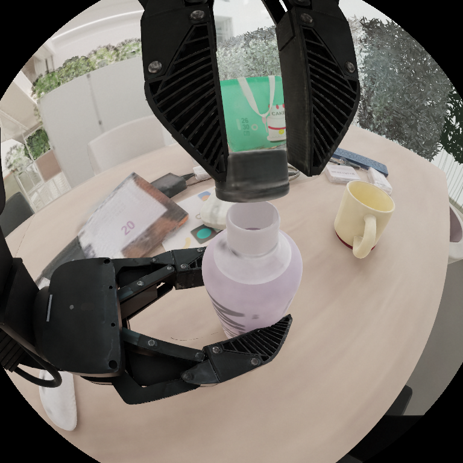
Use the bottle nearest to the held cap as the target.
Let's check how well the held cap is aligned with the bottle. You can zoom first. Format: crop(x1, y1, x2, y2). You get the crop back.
crop(200, 130, 340, 270)
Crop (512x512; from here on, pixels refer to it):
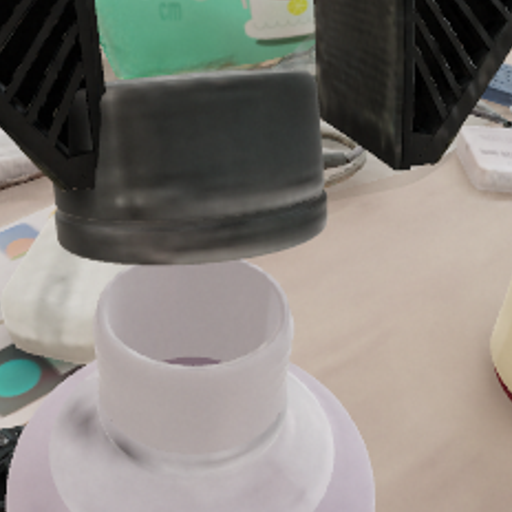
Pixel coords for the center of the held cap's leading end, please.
[192, 226]
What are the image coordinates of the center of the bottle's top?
[193, 304]
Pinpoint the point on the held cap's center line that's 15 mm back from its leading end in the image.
[180, 95]
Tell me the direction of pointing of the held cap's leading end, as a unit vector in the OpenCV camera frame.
[0.11, 0.89, 0.43]
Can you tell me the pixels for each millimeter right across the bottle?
8.1
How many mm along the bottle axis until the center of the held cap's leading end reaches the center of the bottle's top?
11 mm
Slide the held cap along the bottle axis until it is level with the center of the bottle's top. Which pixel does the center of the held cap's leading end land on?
[192, 301]
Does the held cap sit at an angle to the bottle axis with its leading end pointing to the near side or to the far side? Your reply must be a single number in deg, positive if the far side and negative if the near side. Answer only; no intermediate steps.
-18.7
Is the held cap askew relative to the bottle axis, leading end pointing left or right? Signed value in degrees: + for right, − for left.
4.1
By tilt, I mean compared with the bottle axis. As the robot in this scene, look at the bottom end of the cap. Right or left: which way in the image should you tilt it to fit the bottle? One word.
left
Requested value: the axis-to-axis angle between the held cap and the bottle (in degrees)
19.1°
